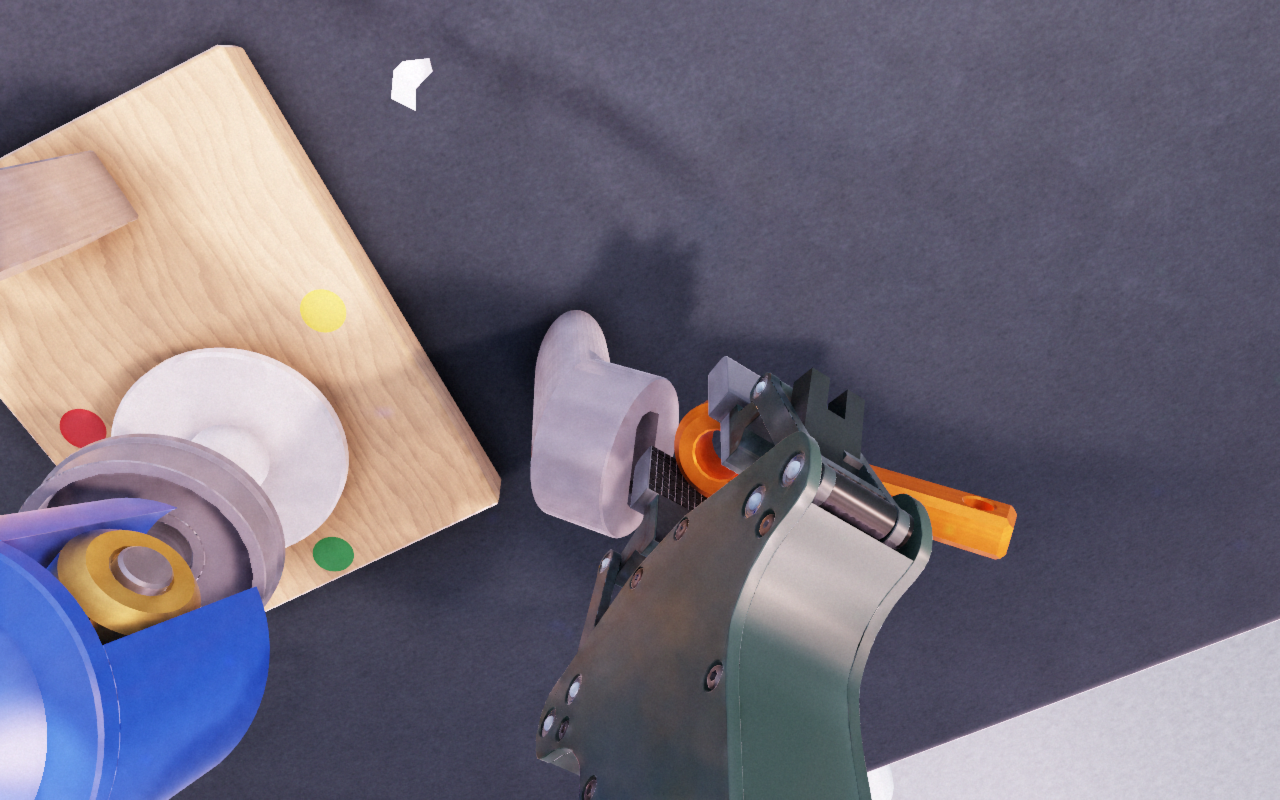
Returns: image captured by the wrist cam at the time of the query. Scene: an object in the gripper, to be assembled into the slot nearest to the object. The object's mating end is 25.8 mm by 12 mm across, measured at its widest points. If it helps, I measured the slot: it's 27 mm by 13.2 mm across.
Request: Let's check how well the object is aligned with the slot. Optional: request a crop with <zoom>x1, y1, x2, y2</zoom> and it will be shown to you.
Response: <zoom>560, 80, 1050, 570</zoom>
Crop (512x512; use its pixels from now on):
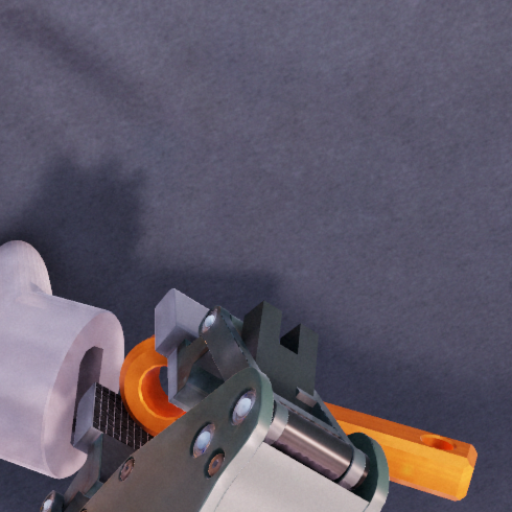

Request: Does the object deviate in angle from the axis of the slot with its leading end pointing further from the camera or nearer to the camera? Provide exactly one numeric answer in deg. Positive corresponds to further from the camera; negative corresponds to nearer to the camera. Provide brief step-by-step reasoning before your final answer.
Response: If it were straight, the object would be seen about 70° from end-on
It's seen about 69° from end-on
Its rear end leans 70 - 69 = 1° nearer to the camera, so its leading end points further from the camera
Final answer: 1

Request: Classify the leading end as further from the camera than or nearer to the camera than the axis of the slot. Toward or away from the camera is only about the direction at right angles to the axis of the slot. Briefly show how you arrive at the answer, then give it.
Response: Leading end at [125, 370], slot at [87, 395]
Gap along the axis ≈ 9.8 mm
Pushed straight in, it lands at [90, 360]
Its miss has a component of 7.0 px nearer to the camera
Scale that way ≈ 1.48 px/mm
Offset = 7.0 / 1.48 = 4.7 mm
Final answer: nearer

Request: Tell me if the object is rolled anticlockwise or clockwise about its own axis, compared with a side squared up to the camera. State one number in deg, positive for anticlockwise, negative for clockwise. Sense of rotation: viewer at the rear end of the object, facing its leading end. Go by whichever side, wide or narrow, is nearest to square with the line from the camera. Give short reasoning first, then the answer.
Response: Across its leading end, its midline runs from [122, 393] to [129, 347]
Square to the camera, that would run from [118, 394] to [132, 347]
So it's rolled about 22° anticlockwise
Final answer: 22
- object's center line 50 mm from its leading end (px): [326, 430]
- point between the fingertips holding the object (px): [154, 370]
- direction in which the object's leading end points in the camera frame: [-0.88, -0.25, 0.41]
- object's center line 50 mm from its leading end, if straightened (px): [326, 431]
